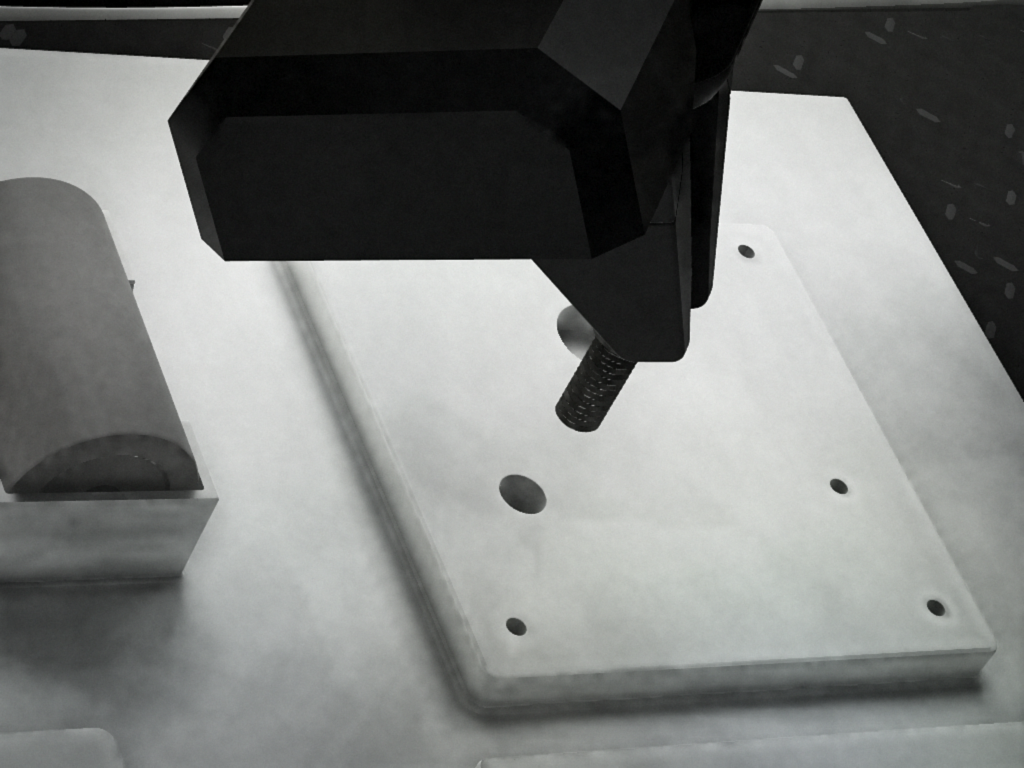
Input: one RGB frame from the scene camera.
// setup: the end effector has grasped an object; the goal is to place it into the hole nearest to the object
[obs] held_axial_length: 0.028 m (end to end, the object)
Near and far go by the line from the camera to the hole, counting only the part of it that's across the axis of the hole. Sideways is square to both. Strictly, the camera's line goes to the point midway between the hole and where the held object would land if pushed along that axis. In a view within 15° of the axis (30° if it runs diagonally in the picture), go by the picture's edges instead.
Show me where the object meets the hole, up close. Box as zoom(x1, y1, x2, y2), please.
zoom(370, 250, 760, 640)
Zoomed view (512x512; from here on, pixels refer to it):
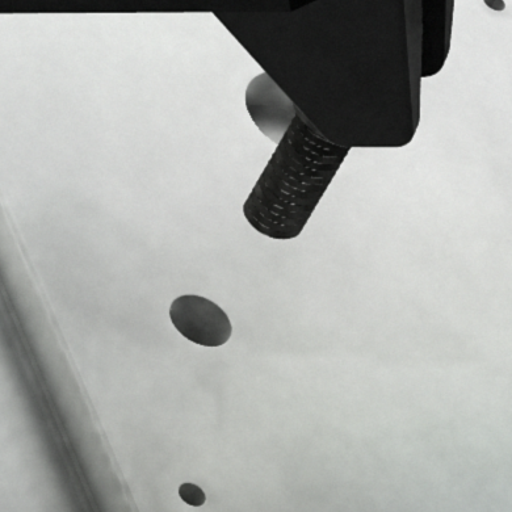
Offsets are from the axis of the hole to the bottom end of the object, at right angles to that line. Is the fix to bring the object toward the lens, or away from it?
Away from the lens, 12 mm.
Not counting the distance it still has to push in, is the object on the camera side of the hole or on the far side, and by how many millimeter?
On the camera side, 12 mm.
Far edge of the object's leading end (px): (282, 200)
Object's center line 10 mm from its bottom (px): (303, 165)
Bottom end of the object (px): (272, 218)
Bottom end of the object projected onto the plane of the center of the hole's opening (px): (177, 373)
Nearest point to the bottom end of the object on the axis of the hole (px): (294, 165)
